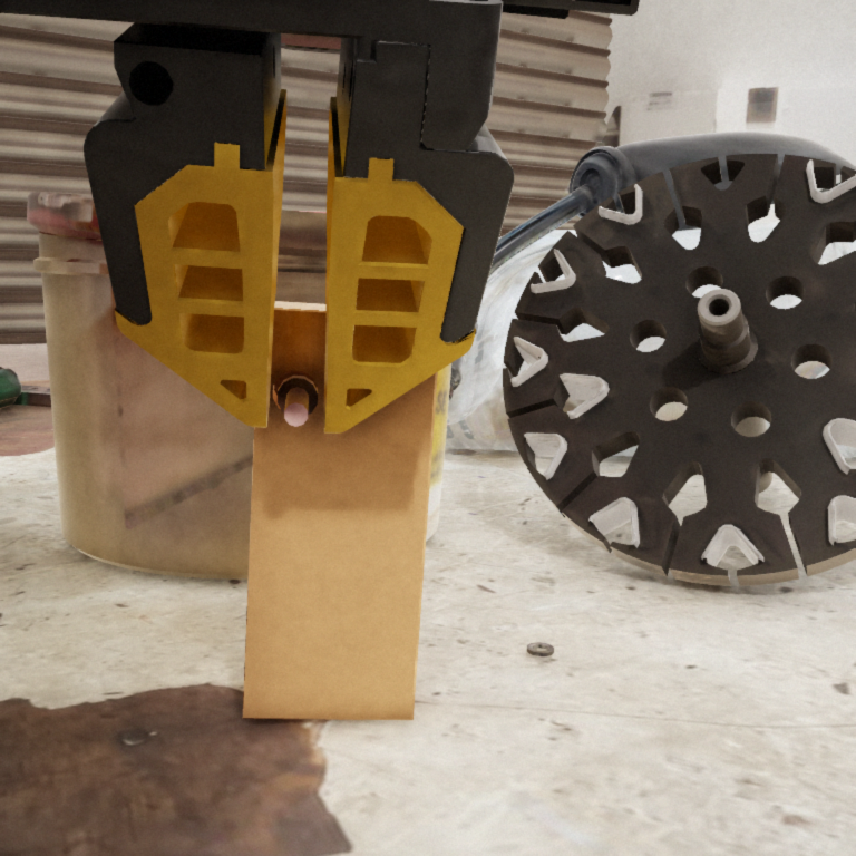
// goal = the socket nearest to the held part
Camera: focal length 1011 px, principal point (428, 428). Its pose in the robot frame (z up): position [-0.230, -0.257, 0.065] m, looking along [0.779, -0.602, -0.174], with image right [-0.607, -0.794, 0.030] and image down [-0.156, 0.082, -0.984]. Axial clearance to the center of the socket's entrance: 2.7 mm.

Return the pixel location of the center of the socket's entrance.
(295, 392)
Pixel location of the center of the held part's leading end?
(297, 395)
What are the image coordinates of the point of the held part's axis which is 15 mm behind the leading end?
(297, 411)
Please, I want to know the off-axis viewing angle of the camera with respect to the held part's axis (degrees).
12°
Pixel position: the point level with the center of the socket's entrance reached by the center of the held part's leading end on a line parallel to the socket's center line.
(297, 393)
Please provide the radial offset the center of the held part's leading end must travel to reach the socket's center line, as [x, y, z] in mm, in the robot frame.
[0.3, 0.5, 0.1]
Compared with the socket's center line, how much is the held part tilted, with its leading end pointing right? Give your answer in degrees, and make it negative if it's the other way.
0
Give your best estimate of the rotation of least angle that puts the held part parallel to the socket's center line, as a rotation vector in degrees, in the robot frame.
[2, 3, 0]
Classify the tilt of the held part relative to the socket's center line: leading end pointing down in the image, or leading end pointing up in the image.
up
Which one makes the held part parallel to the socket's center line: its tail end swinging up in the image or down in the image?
up
